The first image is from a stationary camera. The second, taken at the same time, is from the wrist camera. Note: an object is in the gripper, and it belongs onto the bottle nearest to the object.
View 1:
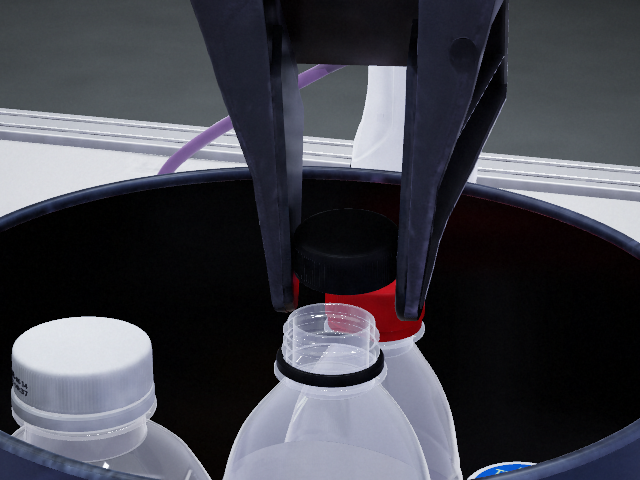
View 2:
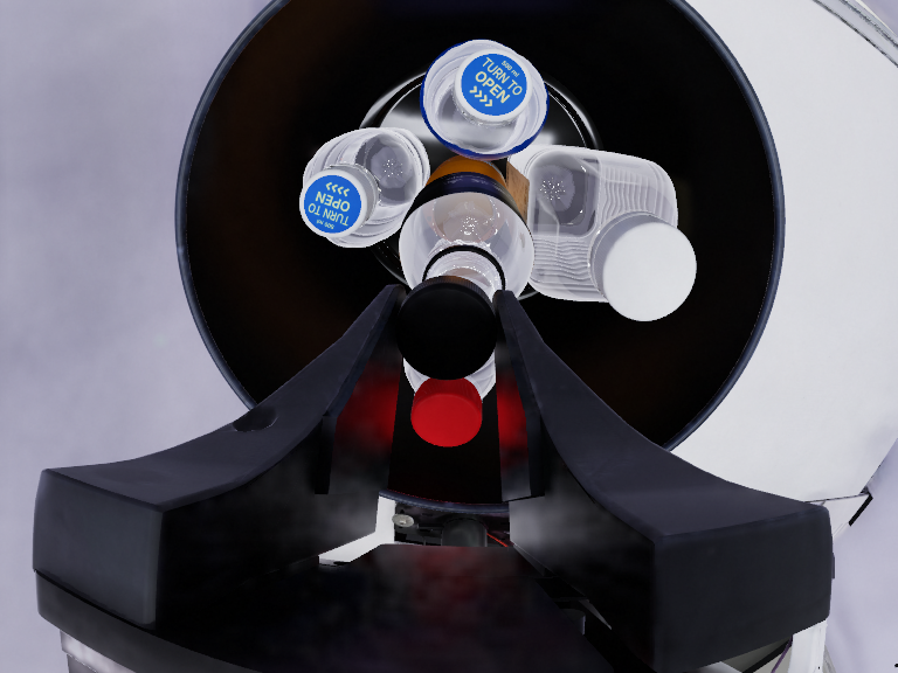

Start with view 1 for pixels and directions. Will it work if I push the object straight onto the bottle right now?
Not yet. Swing the object's back end 2° to the right and 8° away from the viewer, pivoting on its leading end. Move the object 4 mm to the left and 2 mm toward the viewer. Then slide it straight on.
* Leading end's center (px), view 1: [347, 267]
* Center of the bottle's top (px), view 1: [331, 319]
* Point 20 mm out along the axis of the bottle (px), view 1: [332, 253]
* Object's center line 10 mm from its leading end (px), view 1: [346, 236]
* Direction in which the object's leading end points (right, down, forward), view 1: [0.03, 0.87, 0.49]
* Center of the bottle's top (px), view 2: [462, 298]
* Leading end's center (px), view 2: [447, 322]
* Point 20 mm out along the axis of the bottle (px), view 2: [460, 323]
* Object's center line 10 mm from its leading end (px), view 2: [446, 333]
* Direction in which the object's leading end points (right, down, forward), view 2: [0.04, -0.33, 0.94]
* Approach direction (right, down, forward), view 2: [0.06, -0.46, 0.89]
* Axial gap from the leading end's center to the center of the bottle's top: 15 mm
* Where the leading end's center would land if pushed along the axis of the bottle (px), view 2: [450, 303]
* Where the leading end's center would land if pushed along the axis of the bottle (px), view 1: [346, 317]
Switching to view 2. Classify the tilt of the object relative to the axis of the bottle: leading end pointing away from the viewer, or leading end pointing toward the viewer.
Away
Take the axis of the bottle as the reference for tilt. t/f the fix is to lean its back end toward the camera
false
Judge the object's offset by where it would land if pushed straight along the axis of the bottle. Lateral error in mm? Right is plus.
-4 mm
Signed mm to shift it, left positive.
-4 mm
